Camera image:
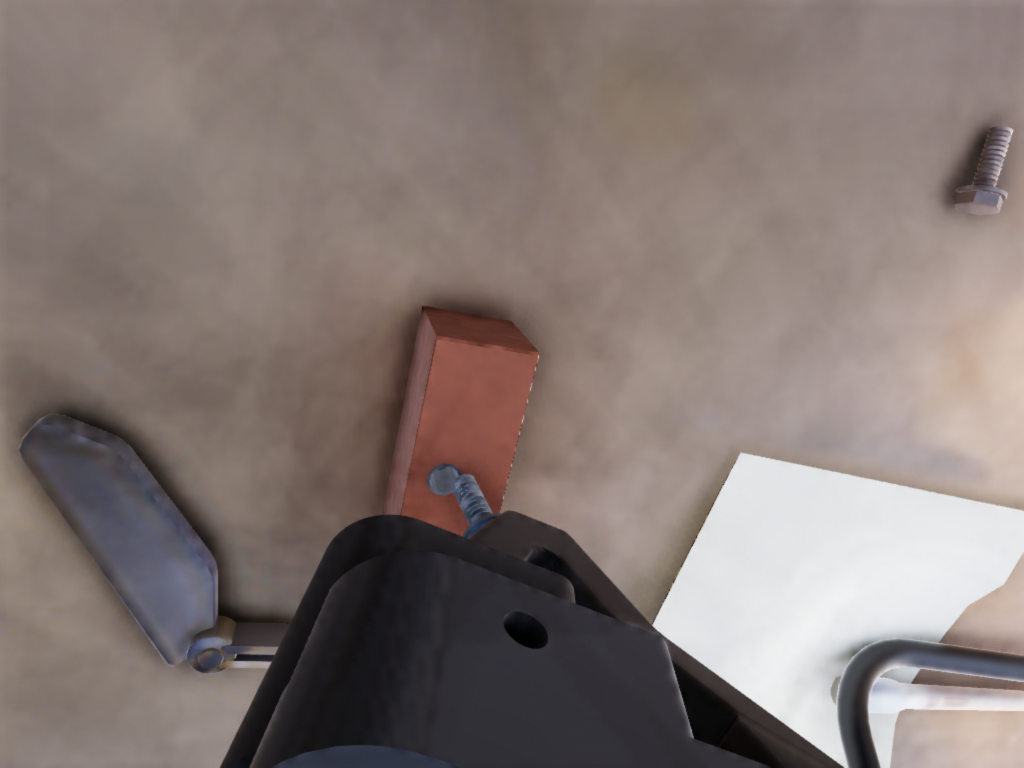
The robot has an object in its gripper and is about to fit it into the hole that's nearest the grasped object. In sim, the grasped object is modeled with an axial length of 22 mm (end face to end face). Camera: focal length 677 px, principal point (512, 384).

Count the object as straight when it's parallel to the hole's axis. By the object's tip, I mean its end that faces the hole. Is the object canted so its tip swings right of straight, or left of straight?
Left
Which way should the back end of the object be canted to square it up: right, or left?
It should be canted left.
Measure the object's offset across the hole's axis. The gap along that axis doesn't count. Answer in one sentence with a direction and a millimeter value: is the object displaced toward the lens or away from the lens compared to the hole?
It is displaced 1.5 mm away from the lens.
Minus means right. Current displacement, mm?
-3.8 mm
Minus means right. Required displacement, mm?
3.8 mm
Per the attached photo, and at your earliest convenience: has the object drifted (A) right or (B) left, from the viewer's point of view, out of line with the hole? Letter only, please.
A
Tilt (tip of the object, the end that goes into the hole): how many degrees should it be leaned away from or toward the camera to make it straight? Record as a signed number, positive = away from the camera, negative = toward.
13°
